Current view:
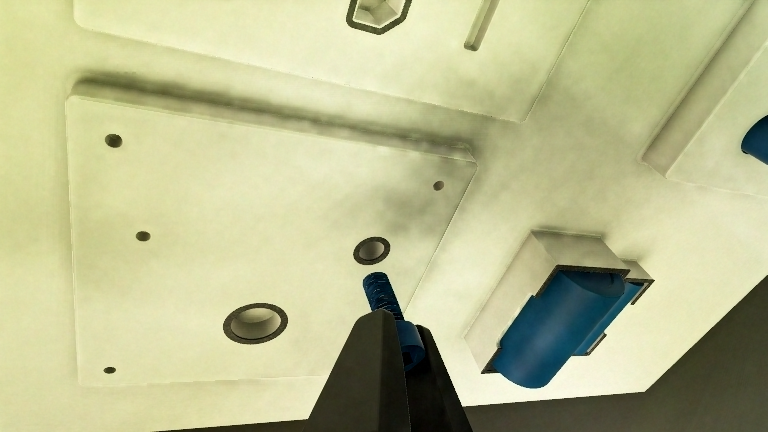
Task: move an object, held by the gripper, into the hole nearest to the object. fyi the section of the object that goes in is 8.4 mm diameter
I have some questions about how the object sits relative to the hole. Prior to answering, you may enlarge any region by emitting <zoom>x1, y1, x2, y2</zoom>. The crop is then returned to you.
<zoom>300, 210, 410, 320</zoom>
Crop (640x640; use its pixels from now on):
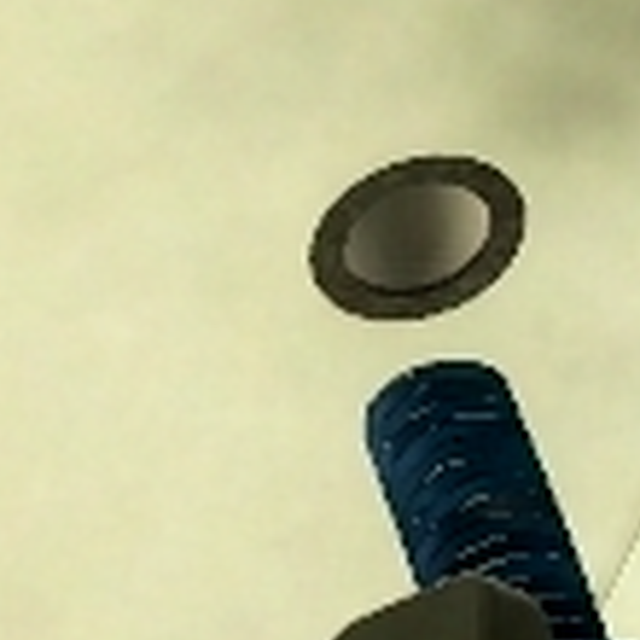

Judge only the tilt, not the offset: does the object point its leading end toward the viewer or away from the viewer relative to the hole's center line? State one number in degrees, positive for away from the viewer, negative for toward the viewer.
-1

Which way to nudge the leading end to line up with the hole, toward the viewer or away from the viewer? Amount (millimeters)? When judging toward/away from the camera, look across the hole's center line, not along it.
4 mm away

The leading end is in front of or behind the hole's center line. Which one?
in front

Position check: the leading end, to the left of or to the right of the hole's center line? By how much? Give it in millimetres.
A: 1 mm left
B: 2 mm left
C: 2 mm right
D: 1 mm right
B

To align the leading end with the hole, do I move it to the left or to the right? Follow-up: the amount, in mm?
2 mm right
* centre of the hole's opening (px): [418, 240]
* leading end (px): [435, 407]
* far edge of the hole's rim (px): [436, 290]
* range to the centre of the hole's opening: 16.1 cm
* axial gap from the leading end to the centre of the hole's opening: 16 mm
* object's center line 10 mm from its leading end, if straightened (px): [485, 550]
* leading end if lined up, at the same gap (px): [492, 439]
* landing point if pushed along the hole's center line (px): [364, 207]
